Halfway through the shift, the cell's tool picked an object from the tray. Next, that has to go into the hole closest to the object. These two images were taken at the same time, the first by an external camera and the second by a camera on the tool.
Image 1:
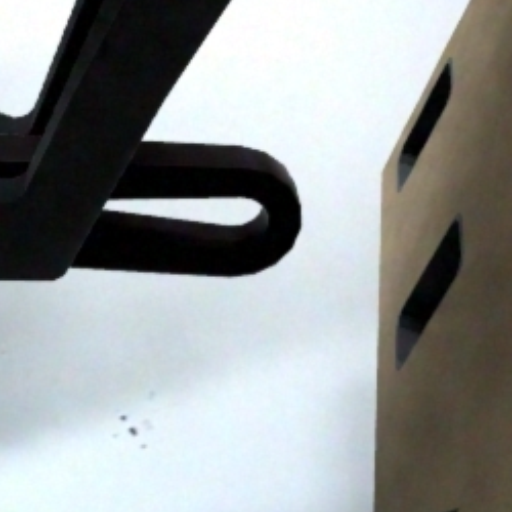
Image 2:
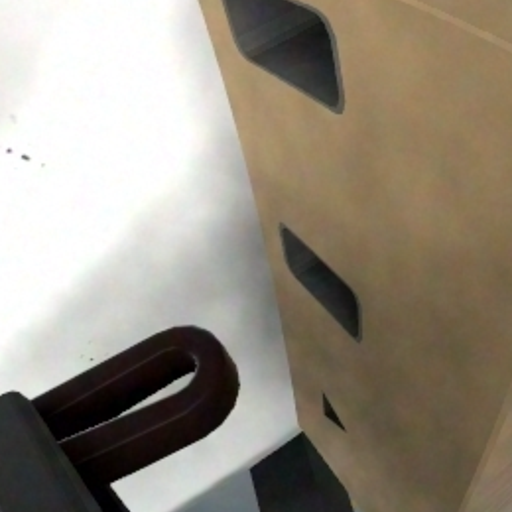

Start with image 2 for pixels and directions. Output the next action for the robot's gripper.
Swing the object's back end 3 deg down in the image and 14 deg towards the camera, pivoting on its leading end. Twist it 7 deg clockwise, as seen from its back end. Shift the object 2 mm up in the image and 4 mm away from the camera. Then guide it straight in.

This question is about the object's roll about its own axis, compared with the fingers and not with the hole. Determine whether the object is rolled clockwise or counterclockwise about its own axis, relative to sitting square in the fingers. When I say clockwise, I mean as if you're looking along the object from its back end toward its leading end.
Counterclockwise
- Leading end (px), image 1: (299, 215)
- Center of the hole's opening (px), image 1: (427, 293)
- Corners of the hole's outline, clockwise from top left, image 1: (458, 212), (461, 266), (397, 371), (398, 316)
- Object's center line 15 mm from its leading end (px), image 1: (182, 209)
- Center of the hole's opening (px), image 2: (320, 281)
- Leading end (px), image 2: (230, 356)
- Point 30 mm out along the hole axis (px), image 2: (152, 386)
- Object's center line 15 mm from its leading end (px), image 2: (138, 405)
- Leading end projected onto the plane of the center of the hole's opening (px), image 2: (335, 289)
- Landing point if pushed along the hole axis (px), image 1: (441, 259)

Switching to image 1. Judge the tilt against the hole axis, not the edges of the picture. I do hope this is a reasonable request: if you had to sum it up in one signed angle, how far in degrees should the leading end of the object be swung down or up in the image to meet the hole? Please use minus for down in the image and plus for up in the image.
-14°

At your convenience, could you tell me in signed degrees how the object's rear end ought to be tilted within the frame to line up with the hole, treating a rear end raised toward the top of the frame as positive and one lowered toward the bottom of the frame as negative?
+14°
